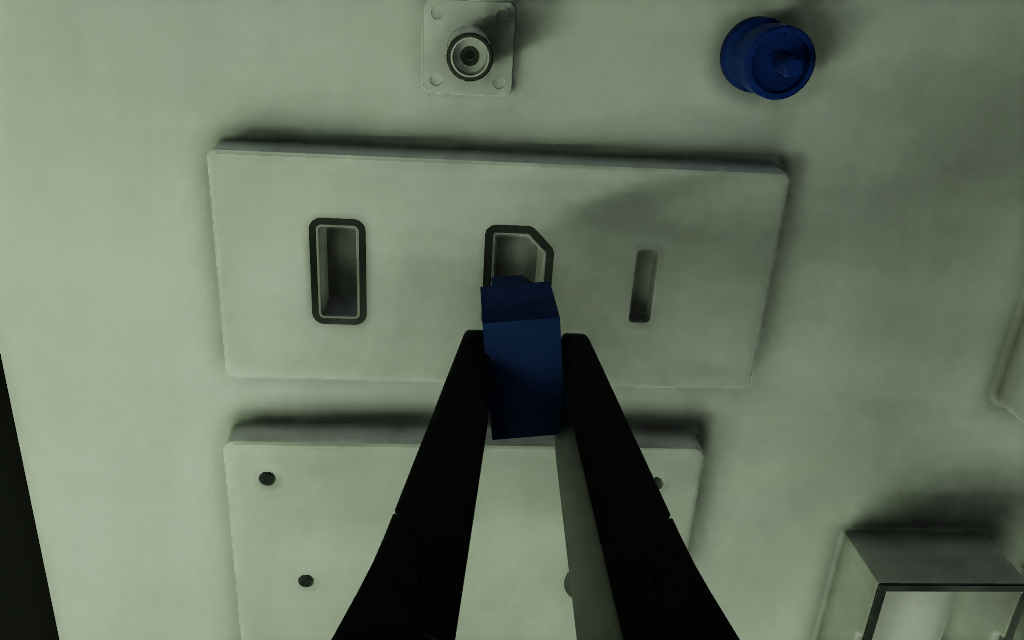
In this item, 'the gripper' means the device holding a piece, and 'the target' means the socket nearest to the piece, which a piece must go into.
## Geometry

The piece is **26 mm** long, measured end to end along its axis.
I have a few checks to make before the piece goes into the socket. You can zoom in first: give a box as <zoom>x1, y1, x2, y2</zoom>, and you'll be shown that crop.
<zoom>430, 230, 650, 450</zoom>
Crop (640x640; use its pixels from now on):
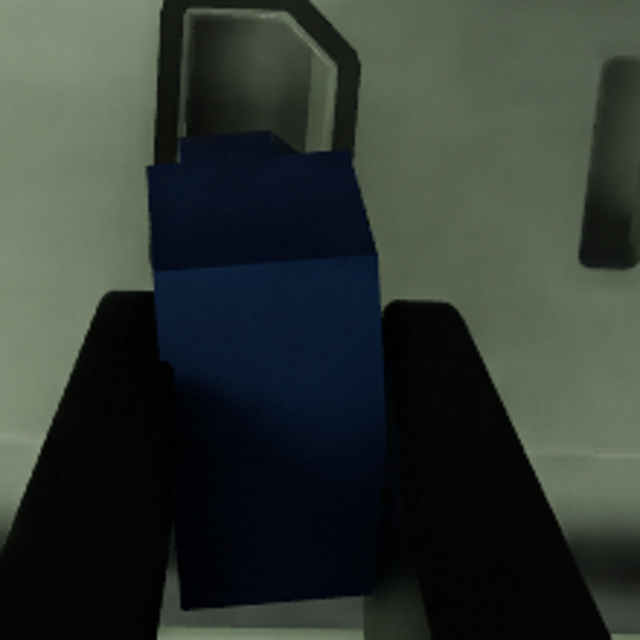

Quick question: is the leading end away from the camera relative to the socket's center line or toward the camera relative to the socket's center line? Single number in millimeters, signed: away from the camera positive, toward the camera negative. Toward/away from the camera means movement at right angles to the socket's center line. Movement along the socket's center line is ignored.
0.2

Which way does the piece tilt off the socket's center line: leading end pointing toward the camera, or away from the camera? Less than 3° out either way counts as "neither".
neither

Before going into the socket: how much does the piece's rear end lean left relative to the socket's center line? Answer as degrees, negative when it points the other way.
0

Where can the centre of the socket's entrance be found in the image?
[255, 140]

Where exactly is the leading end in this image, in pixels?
[248, 252]

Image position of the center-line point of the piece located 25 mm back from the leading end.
[275, 428]

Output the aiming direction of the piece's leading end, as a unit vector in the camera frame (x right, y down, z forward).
[-0.06, -0.40, 0.92]

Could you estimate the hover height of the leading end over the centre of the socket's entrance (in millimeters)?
19.0 mm

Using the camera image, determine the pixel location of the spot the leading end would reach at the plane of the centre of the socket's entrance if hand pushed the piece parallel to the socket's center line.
[231, 146]

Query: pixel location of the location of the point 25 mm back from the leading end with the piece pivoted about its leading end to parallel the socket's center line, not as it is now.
[277, 431]
